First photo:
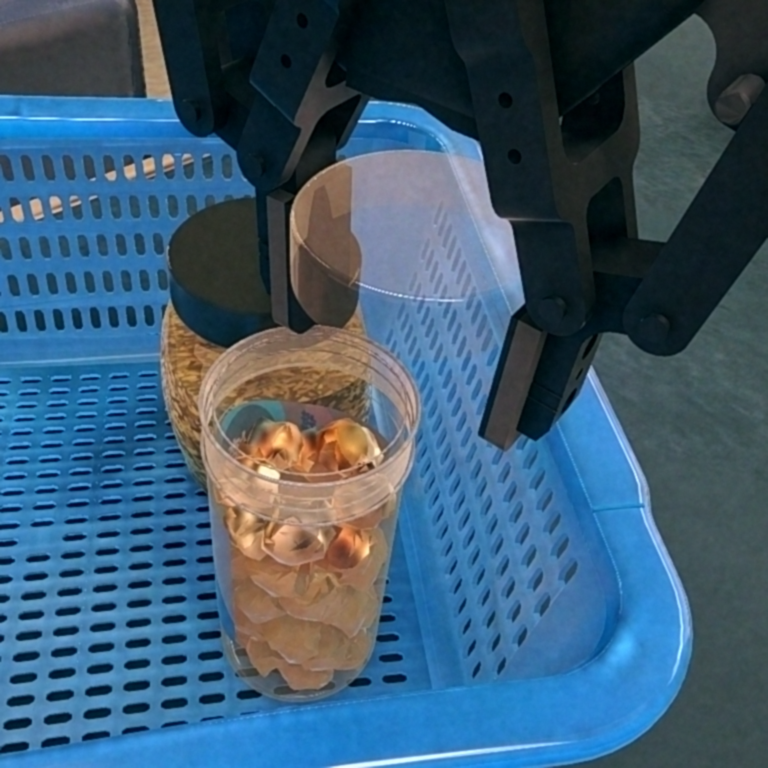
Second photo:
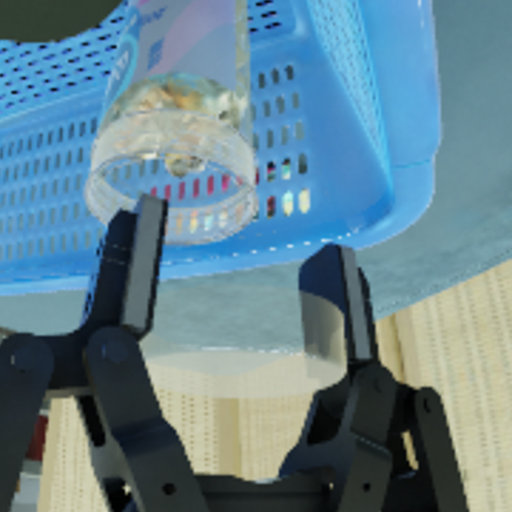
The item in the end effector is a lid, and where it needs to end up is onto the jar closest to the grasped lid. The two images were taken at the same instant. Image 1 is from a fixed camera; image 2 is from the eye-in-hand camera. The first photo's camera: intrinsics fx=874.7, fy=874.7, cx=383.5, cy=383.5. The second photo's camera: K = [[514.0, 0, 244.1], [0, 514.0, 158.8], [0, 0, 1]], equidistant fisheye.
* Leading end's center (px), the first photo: (417, 274)
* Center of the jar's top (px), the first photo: (311, 398)
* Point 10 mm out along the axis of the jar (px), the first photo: (312, 369)
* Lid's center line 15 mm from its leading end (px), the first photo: (423, 216)
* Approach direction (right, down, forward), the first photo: [-0.09, 0.70, 0.71]
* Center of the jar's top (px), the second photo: (170, 205)
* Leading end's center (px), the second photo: (239, 324)
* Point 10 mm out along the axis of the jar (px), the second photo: (168, 233)
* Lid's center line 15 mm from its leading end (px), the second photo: (238, 379)
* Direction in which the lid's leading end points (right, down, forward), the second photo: [0.02, -0.79, 0.61]
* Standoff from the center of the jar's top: 4.0 cm
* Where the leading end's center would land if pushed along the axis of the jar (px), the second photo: (238, 197)
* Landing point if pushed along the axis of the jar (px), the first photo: (397, 401)
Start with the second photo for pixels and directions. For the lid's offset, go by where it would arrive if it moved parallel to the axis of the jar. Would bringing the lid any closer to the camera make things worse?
Yes
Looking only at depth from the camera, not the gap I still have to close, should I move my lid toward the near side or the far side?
Toward the far side.
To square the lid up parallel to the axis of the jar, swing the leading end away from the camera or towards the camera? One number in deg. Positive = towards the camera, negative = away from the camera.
0
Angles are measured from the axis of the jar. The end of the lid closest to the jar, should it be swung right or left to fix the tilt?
It should be swung left.
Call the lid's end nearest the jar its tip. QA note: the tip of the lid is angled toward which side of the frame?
Right
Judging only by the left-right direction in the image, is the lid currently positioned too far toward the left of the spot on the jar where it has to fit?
No
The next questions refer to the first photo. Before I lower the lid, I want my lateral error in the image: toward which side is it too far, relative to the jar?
The right.
